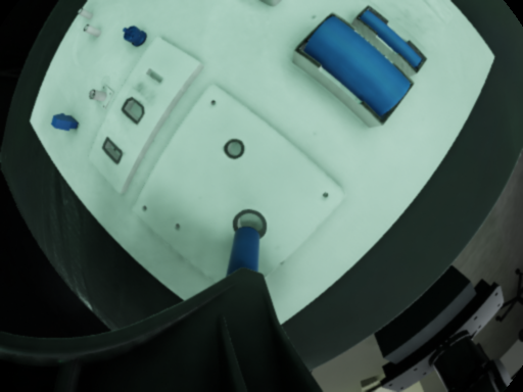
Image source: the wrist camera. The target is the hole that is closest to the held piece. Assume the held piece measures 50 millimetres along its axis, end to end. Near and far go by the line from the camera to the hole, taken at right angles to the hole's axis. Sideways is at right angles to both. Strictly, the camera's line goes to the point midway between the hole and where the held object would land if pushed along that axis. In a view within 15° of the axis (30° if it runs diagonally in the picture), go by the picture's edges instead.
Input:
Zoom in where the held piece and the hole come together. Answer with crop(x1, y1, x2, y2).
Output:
crop(190, 170, 300, 280)
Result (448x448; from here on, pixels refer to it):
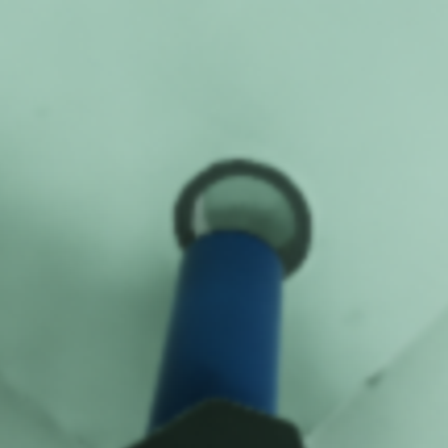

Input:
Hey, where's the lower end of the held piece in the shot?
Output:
(231, 269)

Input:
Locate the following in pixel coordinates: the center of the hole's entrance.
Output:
(243, 226)

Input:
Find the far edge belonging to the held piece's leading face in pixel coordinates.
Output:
(214, 306)

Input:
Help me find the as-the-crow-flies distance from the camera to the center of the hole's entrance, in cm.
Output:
13.9 cm

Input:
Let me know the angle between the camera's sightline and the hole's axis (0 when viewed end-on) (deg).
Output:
23°

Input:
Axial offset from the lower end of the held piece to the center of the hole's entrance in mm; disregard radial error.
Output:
8.0 mm

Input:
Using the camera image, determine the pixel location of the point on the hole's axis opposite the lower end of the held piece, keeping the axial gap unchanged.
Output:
(235, 245)

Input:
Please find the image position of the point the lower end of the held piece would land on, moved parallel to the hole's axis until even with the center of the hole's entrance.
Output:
(239, 249)

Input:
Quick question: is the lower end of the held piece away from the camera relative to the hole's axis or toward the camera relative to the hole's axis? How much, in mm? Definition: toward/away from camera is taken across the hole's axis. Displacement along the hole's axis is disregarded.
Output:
away, 4.0 mm

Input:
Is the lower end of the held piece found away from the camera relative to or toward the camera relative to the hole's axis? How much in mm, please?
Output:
away, 4.0 mm

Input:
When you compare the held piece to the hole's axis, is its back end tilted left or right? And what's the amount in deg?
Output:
right, 9°

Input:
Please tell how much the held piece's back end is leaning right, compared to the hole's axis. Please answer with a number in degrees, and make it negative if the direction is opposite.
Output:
9

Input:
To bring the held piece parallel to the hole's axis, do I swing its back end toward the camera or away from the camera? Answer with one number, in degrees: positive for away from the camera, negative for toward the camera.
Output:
-12

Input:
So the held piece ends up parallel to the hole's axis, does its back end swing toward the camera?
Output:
yes
